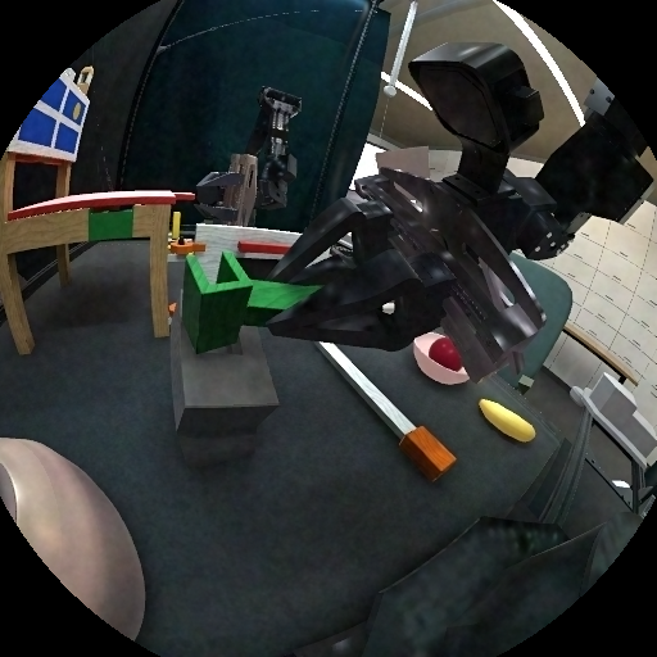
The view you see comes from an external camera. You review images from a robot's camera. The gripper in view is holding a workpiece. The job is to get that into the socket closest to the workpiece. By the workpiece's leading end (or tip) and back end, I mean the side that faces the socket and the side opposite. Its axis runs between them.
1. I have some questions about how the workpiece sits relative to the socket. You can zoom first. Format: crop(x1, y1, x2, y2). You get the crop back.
crop(140, 250, 300, 410)
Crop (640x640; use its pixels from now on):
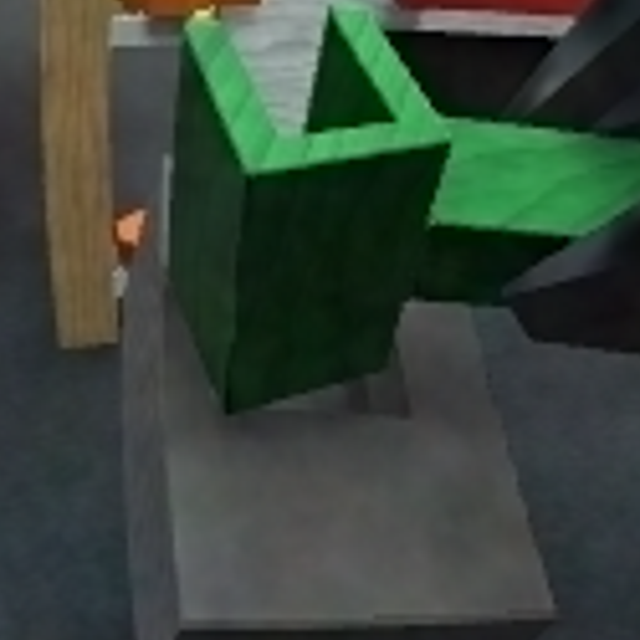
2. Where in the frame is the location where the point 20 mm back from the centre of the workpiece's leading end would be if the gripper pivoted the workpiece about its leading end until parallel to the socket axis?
(314,207)
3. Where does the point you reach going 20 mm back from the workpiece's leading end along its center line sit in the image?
(284,204)
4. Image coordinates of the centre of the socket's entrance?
(302,312)
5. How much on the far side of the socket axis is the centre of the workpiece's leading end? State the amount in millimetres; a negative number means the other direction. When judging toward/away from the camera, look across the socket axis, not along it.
-6.4
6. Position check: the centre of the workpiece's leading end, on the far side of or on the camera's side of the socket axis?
camera's side
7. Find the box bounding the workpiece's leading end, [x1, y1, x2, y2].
[159, 223, 387, 418]
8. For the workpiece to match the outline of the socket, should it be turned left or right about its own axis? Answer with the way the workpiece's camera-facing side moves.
left
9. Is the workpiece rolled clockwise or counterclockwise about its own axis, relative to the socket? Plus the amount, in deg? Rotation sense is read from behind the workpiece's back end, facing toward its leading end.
16 degrees counterclockwise
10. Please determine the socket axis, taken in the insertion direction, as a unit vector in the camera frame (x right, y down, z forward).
[-0.57, 0.63, 0.52]
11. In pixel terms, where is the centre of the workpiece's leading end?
(268,312)
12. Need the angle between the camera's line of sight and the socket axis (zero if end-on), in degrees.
44
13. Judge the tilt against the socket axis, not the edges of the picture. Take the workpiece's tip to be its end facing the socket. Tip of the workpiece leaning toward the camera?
No
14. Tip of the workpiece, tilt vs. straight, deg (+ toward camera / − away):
-4°
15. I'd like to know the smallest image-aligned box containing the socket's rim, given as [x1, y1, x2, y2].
[203, 211, 413, 418]
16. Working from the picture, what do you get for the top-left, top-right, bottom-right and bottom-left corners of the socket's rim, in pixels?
(203,211), (377,240), (413,418), (212,402)
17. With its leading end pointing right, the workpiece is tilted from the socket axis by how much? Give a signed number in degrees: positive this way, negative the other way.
10
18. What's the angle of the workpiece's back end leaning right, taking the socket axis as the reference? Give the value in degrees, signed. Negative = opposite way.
-10
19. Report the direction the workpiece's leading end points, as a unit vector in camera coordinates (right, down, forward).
[-0.42, 0.64, 0.64]
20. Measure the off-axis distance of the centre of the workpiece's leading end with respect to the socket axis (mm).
7.7
